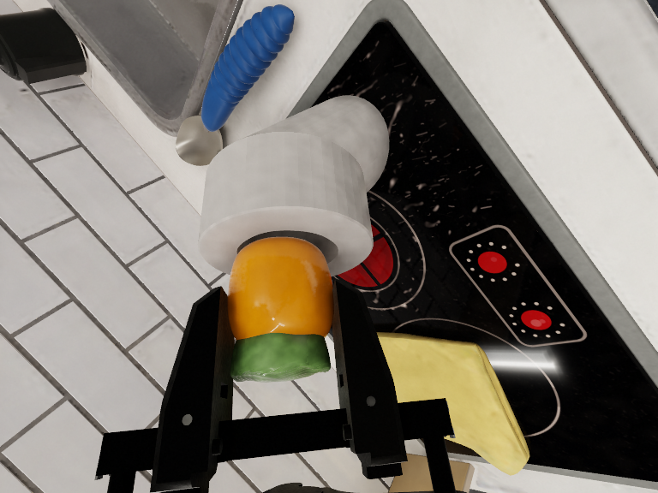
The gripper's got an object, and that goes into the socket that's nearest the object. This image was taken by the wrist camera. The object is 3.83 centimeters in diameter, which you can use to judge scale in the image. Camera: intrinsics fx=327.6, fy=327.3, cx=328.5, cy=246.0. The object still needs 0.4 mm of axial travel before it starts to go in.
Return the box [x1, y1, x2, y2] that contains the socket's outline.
[236, 230, 338, 272]
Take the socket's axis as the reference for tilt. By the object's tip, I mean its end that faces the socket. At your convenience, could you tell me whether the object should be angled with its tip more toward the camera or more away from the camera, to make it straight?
Away
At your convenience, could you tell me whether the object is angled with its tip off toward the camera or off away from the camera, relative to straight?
Toward
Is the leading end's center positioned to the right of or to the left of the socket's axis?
left
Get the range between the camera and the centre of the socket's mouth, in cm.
13.5 cm
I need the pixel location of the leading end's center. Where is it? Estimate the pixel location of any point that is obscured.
(281, 250)
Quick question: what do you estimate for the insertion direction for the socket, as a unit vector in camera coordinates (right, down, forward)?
[-0.07, -0.90, 0.44]
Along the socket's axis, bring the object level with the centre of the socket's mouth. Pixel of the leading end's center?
(281, 250)
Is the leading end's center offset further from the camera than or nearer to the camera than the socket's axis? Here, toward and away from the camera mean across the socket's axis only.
nearer
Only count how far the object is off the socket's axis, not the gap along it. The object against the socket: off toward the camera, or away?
toward the camera
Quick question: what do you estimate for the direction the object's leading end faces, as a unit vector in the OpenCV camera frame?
[-0.06, -0.91, 0.41]
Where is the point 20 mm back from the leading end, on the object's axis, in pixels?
(281, 300)
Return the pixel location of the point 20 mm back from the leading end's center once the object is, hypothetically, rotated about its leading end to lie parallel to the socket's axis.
(282, 299)
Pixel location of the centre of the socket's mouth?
(288, 254)
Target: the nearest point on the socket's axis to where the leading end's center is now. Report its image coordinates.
(288, 255)
